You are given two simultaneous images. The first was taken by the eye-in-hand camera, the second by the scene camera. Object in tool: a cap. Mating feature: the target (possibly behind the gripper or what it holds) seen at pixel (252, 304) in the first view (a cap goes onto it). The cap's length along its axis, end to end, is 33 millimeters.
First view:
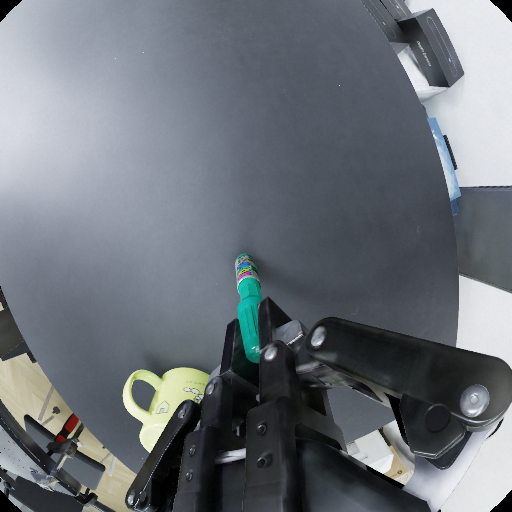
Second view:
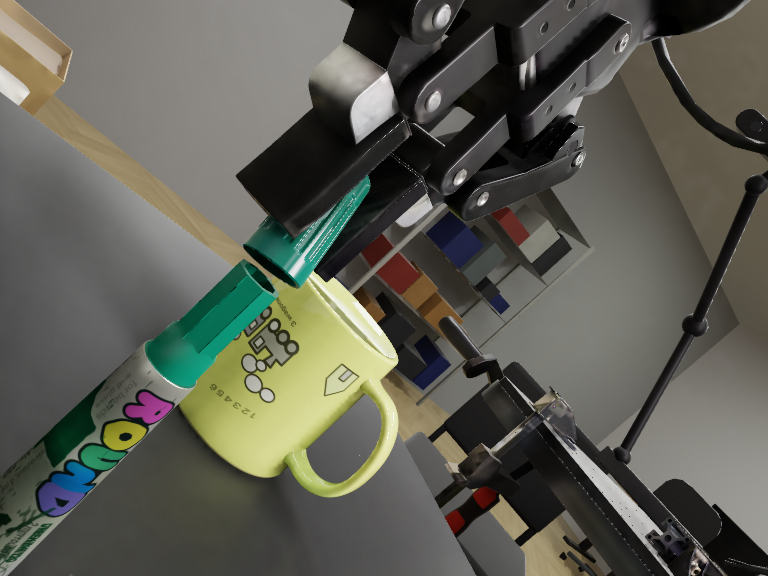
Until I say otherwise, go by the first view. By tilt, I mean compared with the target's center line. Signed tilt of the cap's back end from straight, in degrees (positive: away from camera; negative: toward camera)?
+22°
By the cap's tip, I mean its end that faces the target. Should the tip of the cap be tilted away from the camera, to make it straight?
Yes
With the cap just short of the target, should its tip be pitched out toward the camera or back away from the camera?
Back away from the camera
